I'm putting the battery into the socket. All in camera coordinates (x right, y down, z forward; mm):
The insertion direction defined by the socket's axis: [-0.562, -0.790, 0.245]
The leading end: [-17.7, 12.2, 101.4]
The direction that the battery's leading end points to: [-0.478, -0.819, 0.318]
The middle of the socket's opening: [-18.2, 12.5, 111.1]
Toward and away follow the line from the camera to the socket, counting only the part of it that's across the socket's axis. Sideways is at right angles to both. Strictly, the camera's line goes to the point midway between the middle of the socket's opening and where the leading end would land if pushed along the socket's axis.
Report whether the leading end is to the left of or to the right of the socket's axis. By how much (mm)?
left, 1.3 mm

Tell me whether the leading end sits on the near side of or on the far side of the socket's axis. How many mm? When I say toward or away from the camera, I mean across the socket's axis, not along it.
near side, 9.3 mm

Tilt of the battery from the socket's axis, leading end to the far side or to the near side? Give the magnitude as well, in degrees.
far side, 3 degrees

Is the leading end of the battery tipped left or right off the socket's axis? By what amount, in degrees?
right, 6 degrees
